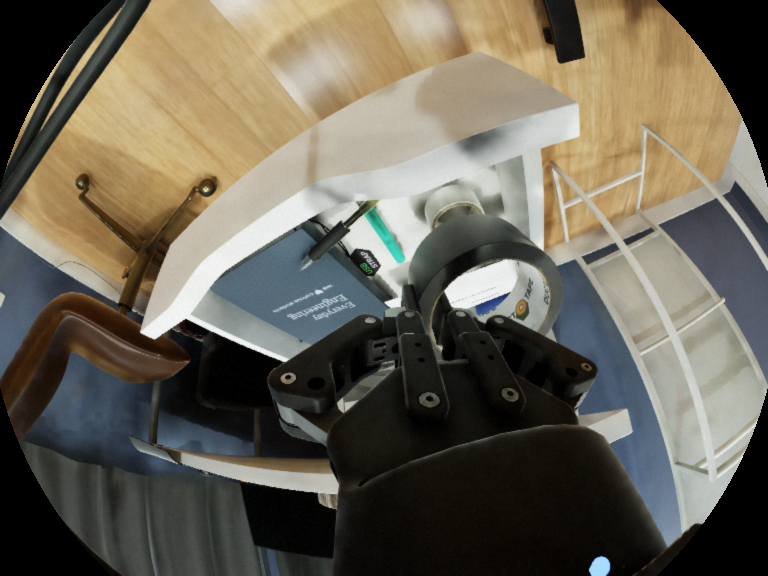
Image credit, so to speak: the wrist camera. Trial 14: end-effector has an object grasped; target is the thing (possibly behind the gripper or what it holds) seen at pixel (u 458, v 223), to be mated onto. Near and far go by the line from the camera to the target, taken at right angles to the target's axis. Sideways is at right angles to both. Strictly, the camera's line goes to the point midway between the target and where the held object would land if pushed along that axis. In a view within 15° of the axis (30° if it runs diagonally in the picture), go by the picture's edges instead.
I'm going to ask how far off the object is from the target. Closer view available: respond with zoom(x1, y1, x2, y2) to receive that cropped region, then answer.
zoom(370, 130, 600, 360)
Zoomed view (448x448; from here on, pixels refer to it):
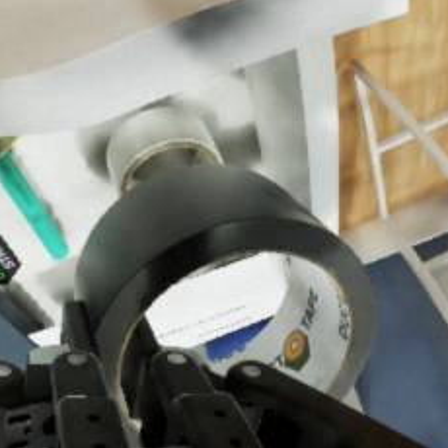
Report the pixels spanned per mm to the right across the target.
2.3
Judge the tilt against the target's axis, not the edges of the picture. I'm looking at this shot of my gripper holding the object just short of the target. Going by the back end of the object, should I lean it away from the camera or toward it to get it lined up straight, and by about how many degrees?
Away from the camera, 24°
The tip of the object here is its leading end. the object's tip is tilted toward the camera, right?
no
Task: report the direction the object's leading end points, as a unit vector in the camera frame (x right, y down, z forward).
[-0.01, -0.54, 0.84]
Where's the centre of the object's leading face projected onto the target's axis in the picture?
[207, 273]
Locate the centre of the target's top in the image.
[171, 182]
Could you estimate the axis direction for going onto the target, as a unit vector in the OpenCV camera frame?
[-0.12, -0.83, 0.54]
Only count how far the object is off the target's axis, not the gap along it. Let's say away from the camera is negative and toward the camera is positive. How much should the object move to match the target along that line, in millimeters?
+5 mm
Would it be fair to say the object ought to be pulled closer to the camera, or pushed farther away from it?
pulled
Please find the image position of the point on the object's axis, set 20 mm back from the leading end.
[215, 313]
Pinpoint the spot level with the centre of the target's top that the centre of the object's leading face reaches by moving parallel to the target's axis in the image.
[165, 194]
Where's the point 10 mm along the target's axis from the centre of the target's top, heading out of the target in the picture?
[178, 199]
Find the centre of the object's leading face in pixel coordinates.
[199, 284]
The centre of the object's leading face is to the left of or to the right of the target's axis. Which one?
Left
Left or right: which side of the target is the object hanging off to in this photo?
left
